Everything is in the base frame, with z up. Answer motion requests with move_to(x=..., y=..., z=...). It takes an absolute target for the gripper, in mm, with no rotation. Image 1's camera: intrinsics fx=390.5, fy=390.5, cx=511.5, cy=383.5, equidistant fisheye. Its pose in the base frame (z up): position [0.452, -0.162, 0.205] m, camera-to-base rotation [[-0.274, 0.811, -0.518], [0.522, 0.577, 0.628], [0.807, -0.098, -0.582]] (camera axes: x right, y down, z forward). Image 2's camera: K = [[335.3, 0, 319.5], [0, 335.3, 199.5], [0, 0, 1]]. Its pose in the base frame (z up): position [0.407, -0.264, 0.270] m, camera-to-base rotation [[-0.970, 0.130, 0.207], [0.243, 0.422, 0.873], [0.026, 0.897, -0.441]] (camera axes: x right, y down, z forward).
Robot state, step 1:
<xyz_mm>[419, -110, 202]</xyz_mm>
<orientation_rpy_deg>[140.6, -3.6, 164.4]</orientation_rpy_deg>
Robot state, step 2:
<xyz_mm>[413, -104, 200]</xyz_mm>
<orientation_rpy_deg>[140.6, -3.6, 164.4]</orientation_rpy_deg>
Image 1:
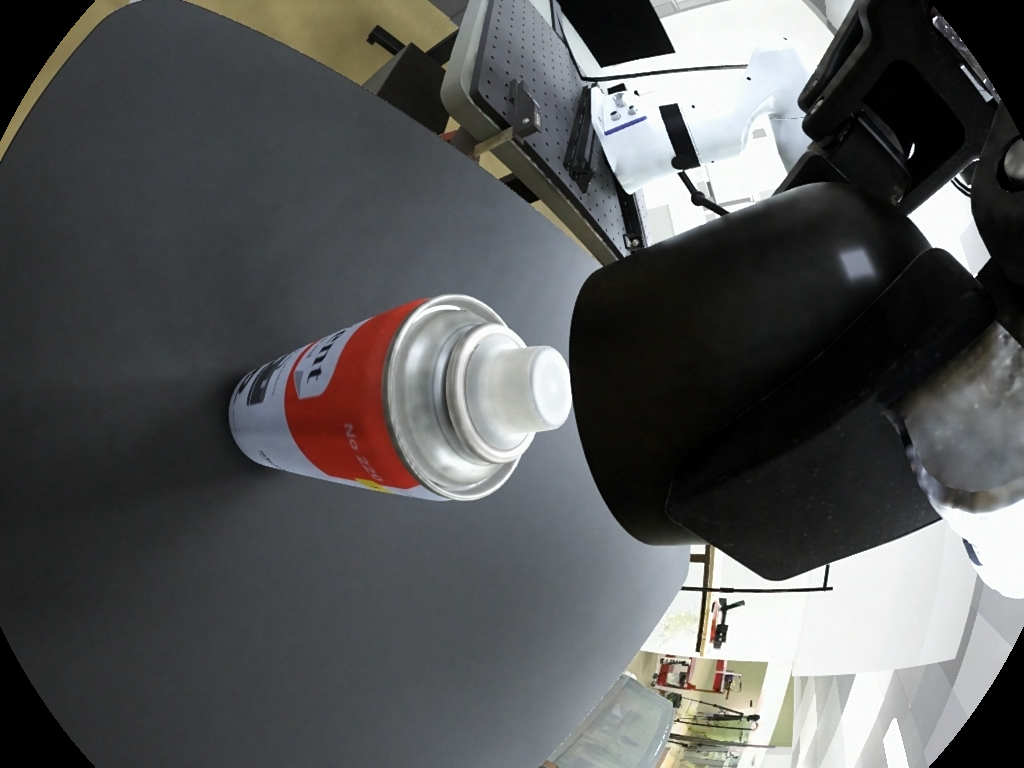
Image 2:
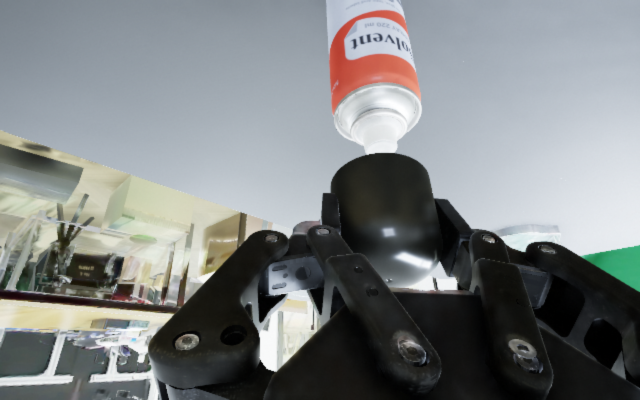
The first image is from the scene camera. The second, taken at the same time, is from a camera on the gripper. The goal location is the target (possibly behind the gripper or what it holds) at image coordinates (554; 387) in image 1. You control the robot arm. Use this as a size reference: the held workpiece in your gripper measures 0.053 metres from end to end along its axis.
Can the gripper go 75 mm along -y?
move_to(x=413, y=-179, z=200)

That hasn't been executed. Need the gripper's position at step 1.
[419, -110, 202]

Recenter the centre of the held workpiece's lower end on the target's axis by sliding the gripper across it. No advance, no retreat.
move_to(x=409, y=-107, z=200)

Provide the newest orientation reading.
[140.6, -3.6, 164.4]
